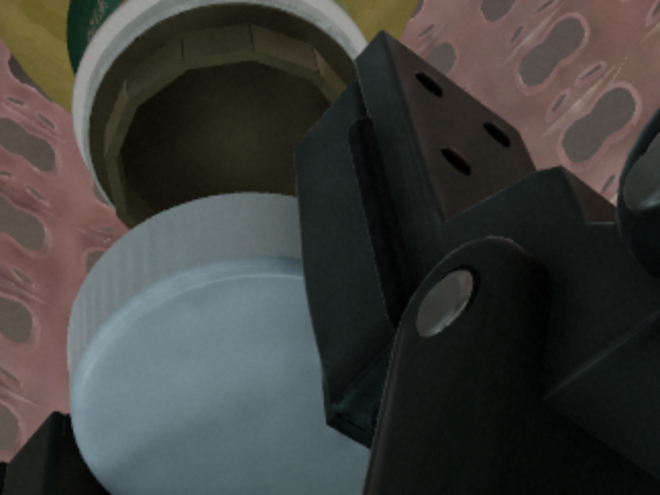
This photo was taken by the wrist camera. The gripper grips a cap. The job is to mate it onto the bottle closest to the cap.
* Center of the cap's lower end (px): (243, 340)
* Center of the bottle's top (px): (237, 170)
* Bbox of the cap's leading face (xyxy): [67, 190, 413, 470]
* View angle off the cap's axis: 37 degrees
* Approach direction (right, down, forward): [-0.12, -0.55, 0.83]
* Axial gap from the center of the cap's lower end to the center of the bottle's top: 29 mm
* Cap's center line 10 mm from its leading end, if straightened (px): (251, 396)
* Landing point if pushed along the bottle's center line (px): (224, 203)
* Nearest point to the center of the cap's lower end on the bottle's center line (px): (258, 304)
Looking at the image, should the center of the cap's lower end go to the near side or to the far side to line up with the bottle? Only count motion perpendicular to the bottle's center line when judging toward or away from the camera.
Near side
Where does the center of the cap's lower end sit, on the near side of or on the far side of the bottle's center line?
Far side
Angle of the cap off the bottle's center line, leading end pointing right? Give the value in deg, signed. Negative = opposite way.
0
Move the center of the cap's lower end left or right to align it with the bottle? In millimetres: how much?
Right, 2 mm
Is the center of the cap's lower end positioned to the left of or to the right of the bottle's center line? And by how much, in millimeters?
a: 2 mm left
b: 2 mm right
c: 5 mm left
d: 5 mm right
a
